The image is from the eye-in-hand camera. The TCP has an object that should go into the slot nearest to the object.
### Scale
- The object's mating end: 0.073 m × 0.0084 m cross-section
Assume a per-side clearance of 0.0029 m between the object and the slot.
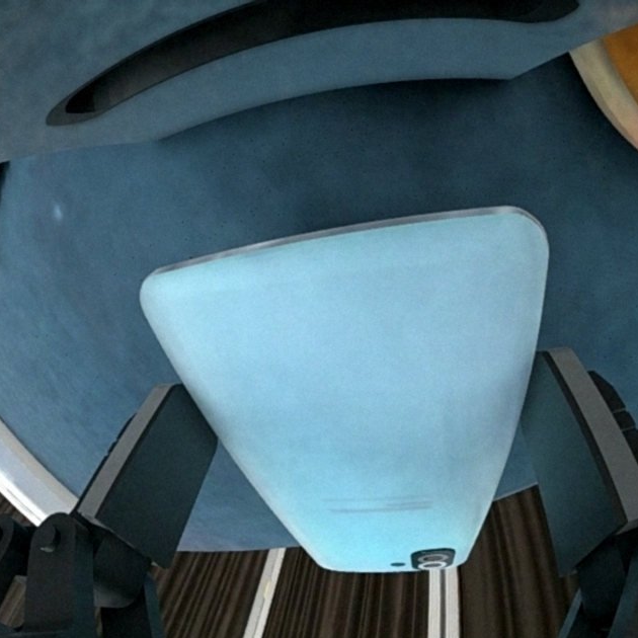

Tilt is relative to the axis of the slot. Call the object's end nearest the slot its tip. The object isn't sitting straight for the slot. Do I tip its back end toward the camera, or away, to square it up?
Toward
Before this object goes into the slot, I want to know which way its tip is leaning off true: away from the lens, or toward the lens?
Toward the lens
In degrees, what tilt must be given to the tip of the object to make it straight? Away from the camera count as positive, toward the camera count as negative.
+4.9°
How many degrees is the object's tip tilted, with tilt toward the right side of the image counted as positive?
-4.6°
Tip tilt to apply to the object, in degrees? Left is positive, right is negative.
-4.6°
